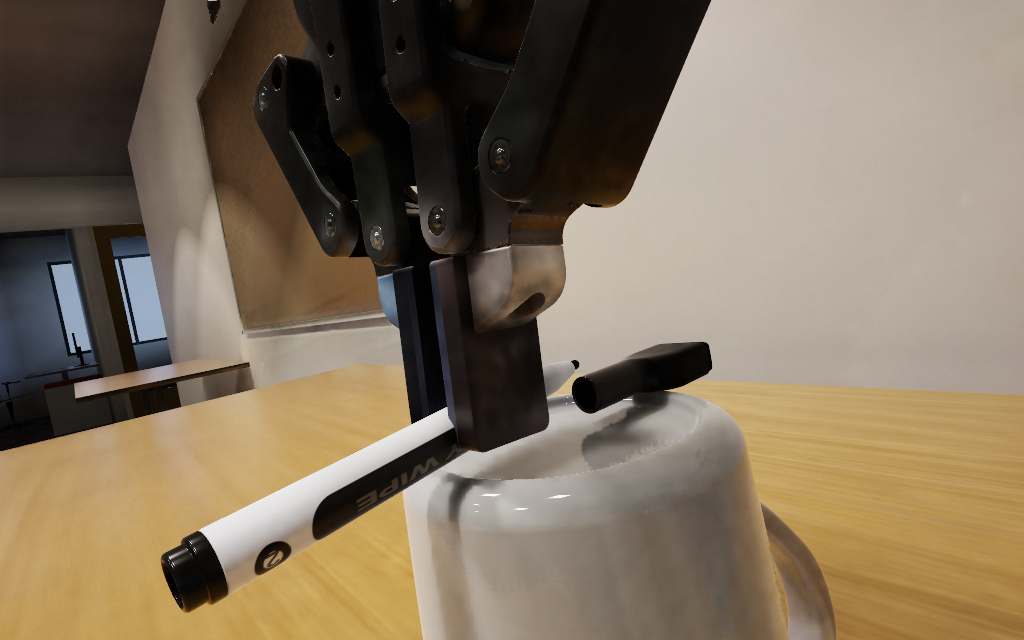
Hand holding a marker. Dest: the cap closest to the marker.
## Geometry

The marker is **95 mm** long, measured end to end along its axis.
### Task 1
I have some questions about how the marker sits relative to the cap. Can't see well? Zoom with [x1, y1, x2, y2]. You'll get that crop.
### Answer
[500, 300, 640, 440]
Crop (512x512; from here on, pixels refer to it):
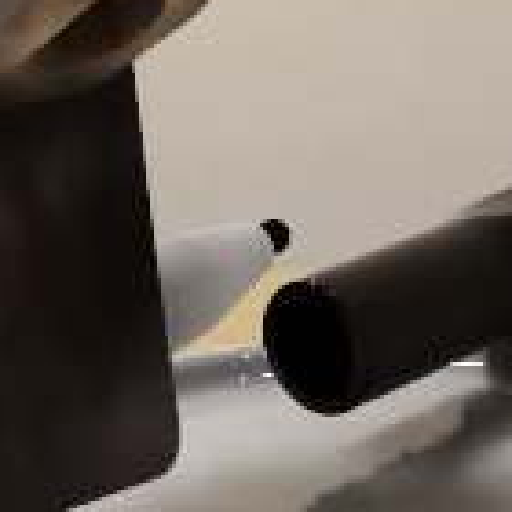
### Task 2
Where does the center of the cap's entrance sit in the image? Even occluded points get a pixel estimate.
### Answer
(312,349)
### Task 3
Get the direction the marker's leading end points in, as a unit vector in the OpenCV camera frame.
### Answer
[0.68, -0.27, 0.68]
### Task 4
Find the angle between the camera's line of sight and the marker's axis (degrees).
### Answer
42.6 deg
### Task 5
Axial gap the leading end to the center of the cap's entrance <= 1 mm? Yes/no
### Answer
Yes
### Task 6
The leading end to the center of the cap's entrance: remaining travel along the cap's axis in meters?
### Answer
0.0000 m
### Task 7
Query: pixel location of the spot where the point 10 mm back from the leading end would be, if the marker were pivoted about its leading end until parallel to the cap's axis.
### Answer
(189,263)
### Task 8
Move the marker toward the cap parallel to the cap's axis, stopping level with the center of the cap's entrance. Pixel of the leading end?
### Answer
(289,227)
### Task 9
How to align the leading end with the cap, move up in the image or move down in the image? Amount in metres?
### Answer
Down, 0.0084 m
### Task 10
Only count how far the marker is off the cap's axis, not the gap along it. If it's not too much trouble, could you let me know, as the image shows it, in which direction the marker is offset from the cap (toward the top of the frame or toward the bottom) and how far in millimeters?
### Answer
Toward the top of the frame, 8.4 mm
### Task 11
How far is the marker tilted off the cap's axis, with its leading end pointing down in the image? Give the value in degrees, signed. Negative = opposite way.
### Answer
-6.2
